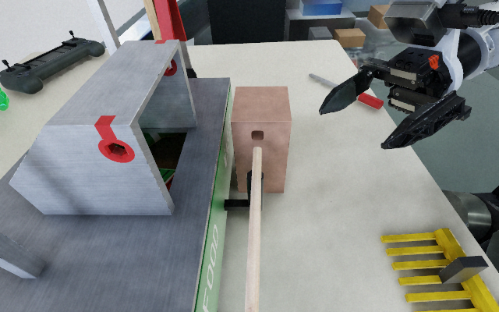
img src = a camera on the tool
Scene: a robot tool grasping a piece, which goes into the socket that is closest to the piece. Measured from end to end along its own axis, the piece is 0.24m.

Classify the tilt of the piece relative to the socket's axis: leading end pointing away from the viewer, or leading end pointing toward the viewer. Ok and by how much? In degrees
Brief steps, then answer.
Leading end at (257, 149)
50 mm back along its center line: (256, 190)
If it were straight, that would be at (256, 194)
The difference has a component of 3.8 px toward the viewer
At about 0.77 px/mm, that's 3.8 / 0.77 = 4.9 mm
Its tail end leans asin(4.9 / 50) = 6° that way, so its leading end points away from the viewer
Answer: Away, 6°

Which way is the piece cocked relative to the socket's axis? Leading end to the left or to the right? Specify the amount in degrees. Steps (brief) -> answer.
Leading end at (257, 149)
50 mm back along its center line: (256, 190)
If it were straight, that would be at (256, 194)
The difference has a component of 0.4 px to the left
At about 1.29 px/mm, that's 0.4 / 1.29 = 0.3 mm
Its tail end leans asin(0.3 / 50) = 0° that way
Answer: 0°
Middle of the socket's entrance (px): (257, 135)
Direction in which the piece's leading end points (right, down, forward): [0.05, -0.64, 0.77]
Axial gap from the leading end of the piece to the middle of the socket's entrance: 22.3 mm
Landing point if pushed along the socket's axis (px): (257, 134)
